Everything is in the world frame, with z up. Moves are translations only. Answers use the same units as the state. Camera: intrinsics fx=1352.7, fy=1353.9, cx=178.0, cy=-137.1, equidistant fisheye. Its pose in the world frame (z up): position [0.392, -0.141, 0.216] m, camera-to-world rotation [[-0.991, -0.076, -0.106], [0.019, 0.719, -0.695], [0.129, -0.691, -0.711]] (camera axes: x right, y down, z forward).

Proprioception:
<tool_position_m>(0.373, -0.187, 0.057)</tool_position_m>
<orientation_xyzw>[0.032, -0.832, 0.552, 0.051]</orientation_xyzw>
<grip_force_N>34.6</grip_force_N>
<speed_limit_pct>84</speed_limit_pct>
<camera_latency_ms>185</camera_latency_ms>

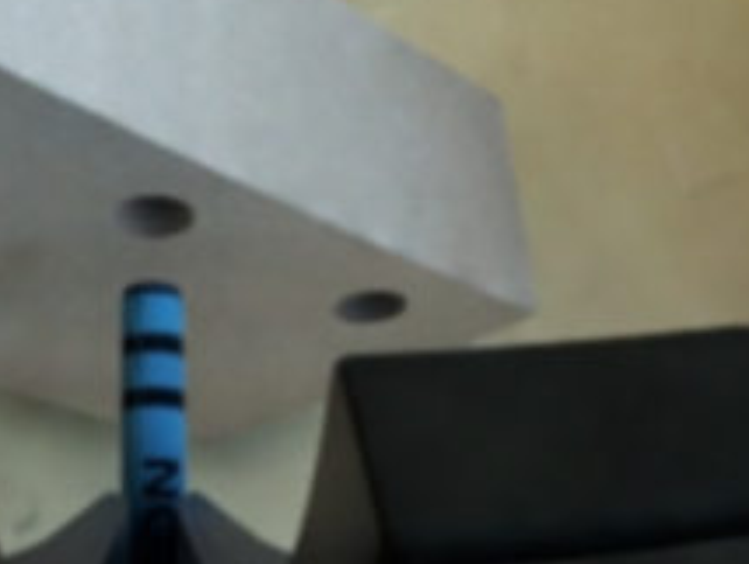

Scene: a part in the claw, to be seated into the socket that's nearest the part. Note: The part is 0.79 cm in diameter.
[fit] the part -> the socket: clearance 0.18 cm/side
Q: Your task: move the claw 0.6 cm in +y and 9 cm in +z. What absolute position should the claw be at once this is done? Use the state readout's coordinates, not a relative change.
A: (0.373, -0.181, 0.147)
